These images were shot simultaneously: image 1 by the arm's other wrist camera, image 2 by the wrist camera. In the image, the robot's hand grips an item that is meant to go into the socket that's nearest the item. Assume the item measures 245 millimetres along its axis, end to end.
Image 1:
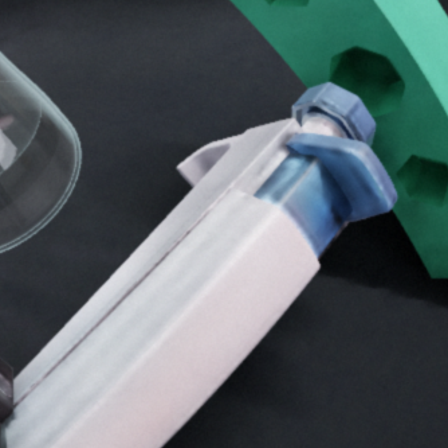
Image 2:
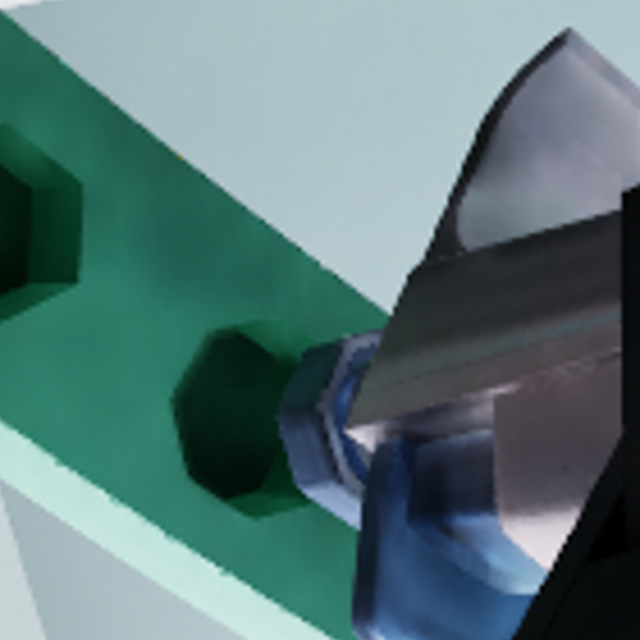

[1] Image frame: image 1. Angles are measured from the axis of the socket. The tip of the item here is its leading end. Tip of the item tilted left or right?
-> Right
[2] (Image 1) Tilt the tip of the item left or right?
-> Left
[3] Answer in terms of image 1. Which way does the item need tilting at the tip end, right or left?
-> Left
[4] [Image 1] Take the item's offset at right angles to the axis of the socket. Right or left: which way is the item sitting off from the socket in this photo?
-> left
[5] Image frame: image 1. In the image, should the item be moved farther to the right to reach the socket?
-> Yes
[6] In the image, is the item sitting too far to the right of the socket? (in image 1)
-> No
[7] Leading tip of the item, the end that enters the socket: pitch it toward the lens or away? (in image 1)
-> Away
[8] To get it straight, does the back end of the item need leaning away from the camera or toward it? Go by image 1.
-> Toward the camera
